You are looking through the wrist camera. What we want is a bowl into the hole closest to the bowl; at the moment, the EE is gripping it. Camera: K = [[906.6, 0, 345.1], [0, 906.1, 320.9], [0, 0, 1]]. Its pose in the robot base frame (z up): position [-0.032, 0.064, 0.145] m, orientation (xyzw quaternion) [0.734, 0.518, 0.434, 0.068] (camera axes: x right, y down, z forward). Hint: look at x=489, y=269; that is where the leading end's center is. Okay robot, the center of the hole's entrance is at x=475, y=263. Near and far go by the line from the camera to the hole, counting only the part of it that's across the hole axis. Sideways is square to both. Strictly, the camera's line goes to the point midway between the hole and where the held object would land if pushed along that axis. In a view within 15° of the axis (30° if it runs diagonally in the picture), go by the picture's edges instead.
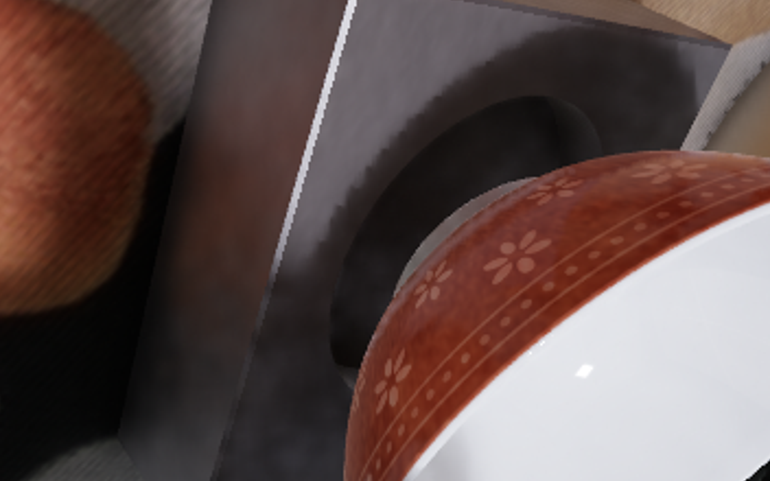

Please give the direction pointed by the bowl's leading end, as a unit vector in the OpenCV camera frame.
[-0.45, -0.68, 0.58]
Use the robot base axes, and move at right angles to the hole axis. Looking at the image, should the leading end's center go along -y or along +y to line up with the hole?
+y
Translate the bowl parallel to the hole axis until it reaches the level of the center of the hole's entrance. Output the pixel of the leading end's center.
x=469, y=253
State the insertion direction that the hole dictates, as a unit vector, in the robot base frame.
[0.00, 0.00, -1.00]
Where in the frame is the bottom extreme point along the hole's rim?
x=368, y=399
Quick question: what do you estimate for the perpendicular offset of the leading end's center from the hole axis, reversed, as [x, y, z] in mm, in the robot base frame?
[3.8, 1.8, 0.0]
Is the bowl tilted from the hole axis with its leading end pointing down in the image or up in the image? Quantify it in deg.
10.1° up
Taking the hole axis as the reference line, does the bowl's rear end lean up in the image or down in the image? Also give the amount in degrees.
10.1° down
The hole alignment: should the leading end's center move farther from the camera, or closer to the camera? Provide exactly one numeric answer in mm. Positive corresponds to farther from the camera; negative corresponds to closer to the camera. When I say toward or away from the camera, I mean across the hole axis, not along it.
4.1
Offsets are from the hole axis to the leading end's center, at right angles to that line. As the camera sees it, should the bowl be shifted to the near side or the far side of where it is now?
the far side
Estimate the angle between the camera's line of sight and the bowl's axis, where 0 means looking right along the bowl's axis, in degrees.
57.3
